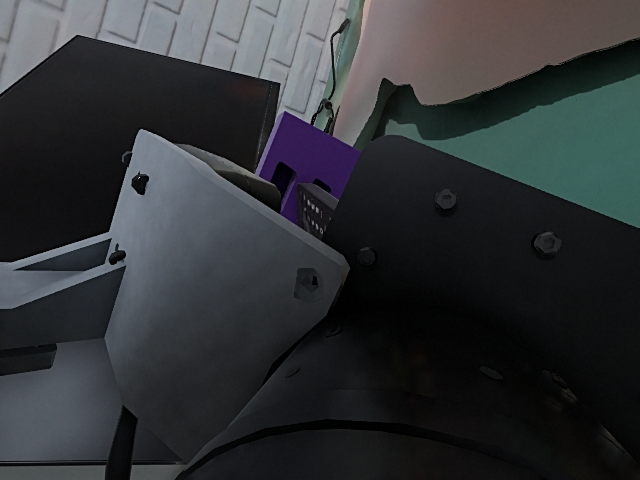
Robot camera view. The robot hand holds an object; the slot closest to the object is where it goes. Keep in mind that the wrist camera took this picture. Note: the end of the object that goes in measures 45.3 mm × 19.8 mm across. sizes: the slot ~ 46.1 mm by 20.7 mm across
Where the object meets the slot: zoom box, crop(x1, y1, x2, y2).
crop(250, 140, 360, 250)
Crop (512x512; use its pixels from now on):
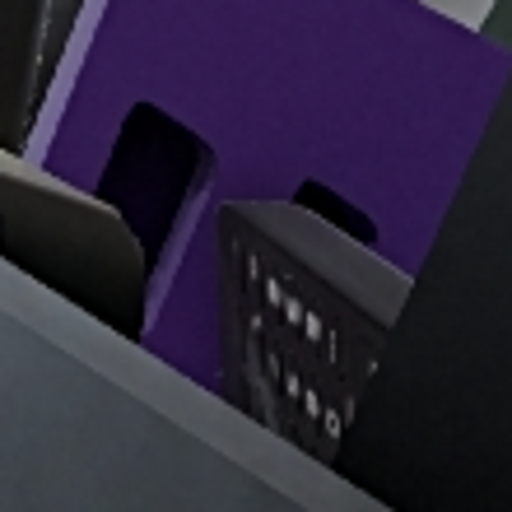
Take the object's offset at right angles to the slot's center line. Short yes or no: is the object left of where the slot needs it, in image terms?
Yes
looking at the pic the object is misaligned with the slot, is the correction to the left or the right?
to the right
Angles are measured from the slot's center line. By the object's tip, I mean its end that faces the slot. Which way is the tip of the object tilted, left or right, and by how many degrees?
Left, 8 degrees
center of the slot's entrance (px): [301, 300]
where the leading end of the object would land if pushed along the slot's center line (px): [252, 295]
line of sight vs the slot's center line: 18°
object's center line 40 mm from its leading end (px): [339, 372]
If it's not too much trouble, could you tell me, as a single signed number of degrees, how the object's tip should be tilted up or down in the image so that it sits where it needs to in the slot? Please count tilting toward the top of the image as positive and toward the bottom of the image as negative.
-8°
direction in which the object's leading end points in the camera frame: [-0.40, -0.42, 0.82]
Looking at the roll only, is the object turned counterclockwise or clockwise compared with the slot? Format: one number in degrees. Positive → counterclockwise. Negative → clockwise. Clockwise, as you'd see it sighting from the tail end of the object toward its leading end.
28
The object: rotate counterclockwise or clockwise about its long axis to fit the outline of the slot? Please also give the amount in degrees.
clockwise, 28°
